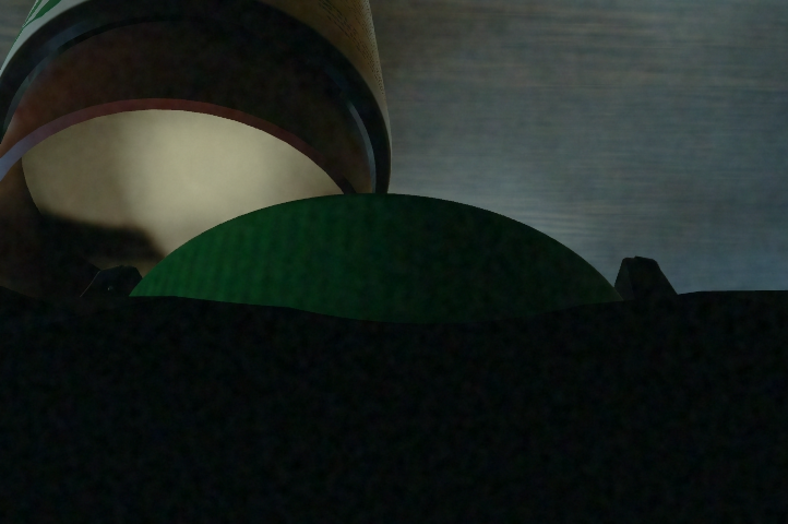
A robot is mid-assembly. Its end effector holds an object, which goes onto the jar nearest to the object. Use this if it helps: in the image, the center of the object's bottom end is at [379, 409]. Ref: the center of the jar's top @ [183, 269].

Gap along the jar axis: 31 mm
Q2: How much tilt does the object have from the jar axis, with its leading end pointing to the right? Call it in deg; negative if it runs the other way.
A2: 5
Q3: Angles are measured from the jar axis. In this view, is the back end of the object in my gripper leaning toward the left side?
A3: Yes
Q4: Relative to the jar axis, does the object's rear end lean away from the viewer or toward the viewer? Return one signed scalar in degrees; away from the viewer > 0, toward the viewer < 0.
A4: -1
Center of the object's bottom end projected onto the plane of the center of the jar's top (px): [365, 250]
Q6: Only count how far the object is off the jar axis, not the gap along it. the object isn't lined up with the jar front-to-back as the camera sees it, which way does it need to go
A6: back, away from the camera
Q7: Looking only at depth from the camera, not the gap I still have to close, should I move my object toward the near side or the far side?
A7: Toward the far side.
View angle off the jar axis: 42°
